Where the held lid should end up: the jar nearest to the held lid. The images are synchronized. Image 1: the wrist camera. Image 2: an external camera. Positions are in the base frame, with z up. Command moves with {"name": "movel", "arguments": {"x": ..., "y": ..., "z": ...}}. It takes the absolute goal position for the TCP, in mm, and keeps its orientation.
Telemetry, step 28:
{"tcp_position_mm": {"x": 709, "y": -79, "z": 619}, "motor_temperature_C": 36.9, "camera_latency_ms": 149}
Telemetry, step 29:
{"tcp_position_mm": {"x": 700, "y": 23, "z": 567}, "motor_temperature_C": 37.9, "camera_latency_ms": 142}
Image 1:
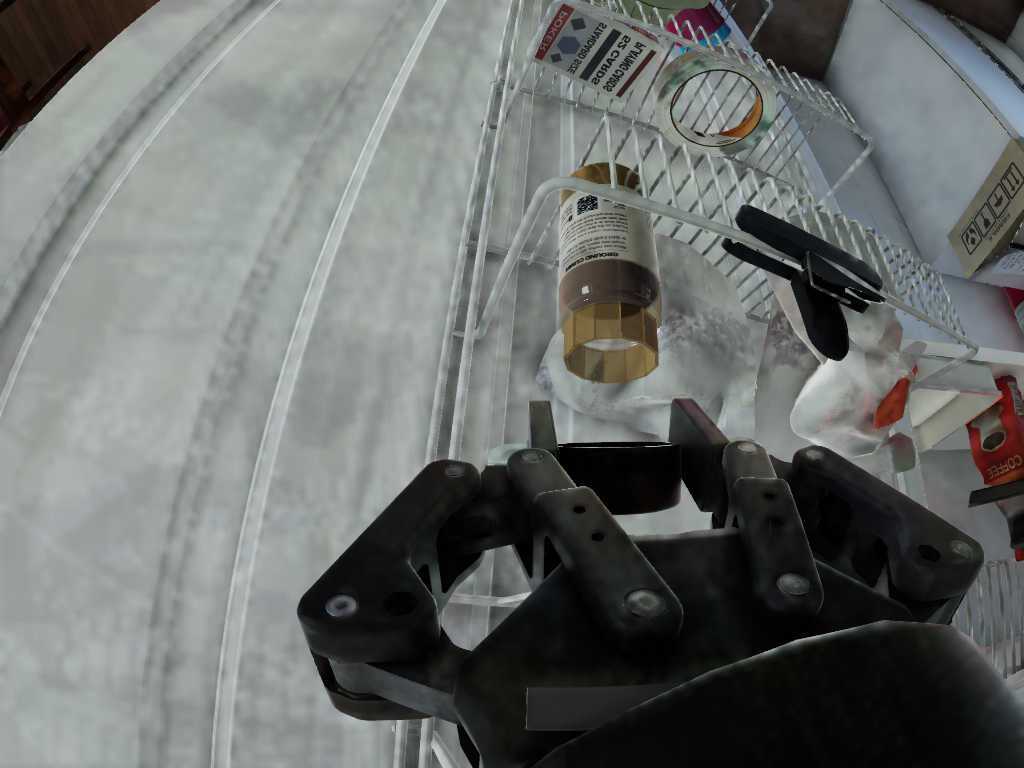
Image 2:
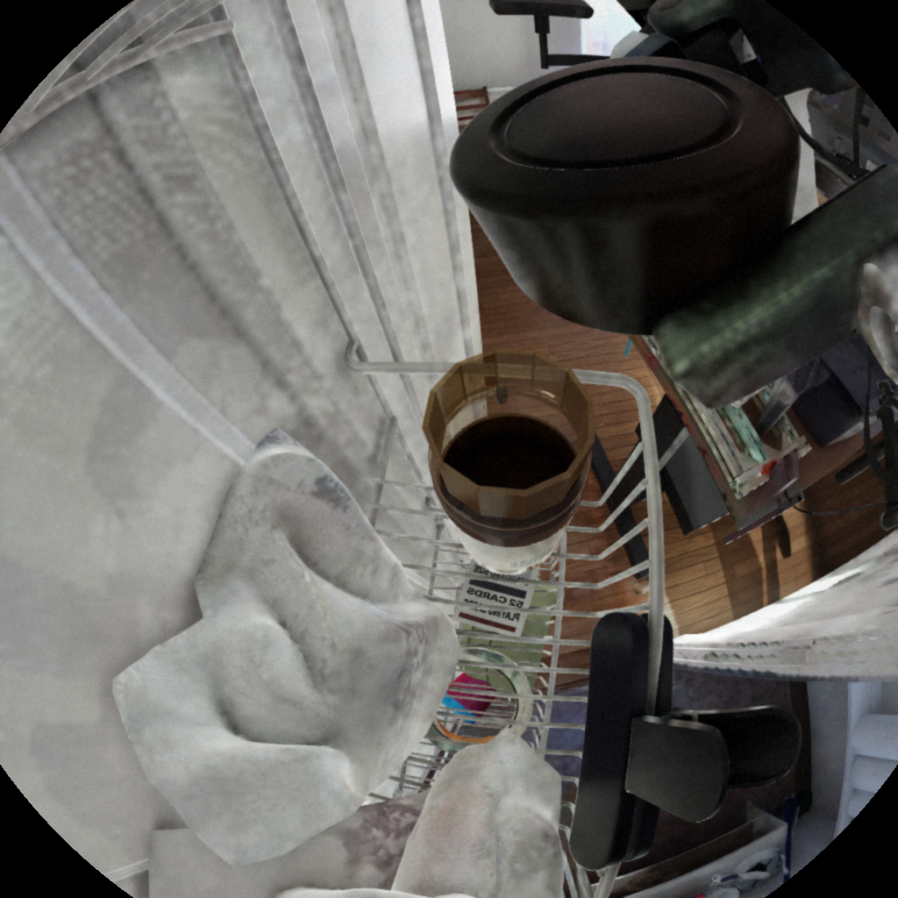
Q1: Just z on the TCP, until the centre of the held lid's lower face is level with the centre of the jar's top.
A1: {"name": "movel", "arguments": {"x": 700, "y": 23, "z": 524}}
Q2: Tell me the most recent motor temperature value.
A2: 37.9 C
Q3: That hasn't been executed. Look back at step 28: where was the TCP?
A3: {"x": 709, "y": -79, "z": 619}
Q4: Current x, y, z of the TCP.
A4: {"x": 700, "y": 23, "z": 567}
